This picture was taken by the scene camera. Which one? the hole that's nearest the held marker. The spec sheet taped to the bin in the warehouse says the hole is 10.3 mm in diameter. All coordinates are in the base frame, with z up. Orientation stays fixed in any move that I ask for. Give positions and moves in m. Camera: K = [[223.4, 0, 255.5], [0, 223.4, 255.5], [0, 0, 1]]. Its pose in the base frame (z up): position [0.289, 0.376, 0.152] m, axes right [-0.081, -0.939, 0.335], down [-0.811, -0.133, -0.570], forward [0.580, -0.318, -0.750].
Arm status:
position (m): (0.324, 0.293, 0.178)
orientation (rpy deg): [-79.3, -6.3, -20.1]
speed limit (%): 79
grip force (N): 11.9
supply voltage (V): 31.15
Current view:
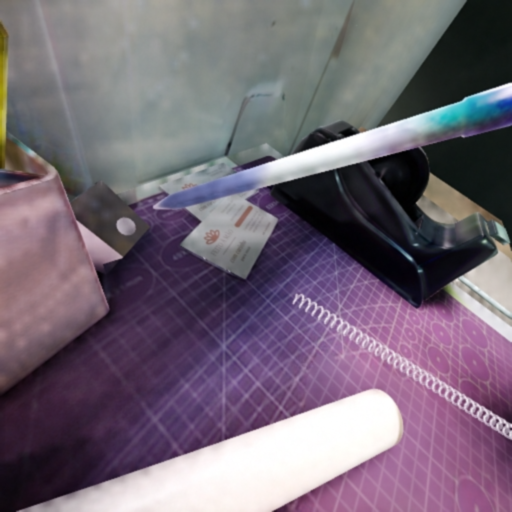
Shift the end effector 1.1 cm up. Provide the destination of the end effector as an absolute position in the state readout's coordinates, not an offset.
(0.324, 0.293, 0.189)
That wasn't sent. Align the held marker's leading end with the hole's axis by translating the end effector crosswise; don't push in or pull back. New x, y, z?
(0.325, 0.290, 0.176)
